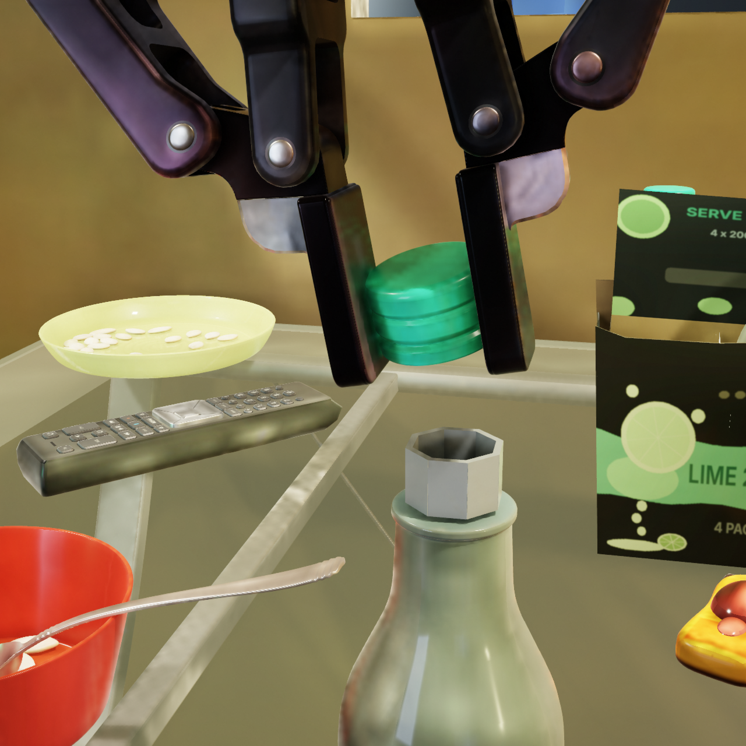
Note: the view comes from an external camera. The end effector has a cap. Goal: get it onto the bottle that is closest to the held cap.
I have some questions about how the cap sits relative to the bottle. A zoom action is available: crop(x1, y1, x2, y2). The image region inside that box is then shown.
crop(290, 230, 590, 530)
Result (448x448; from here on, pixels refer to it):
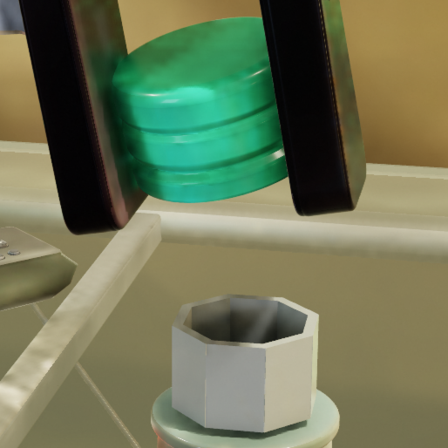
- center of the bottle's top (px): x=246, y=319
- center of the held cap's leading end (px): x=228, y=158
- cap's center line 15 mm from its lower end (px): x=202, y=56

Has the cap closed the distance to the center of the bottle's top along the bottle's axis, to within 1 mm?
no
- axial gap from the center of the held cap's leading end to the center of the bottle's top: 21.2 mm
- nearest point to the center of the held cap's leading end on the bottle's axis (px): x=248, y=168

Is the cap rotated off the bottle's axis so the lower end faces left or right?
right

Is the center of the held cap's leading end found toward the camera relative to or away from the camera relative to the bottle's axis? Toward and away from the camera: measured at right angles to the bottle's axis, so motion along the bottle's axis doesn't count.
away

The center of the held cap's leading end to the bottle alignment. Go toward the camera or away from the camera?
toward

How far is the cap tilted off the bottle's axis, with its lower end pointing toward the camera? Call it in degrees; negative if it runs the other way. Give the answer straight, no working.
-9

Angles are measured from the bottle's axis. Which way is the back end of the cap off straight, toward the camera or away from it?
Toward the camera, by 9°.
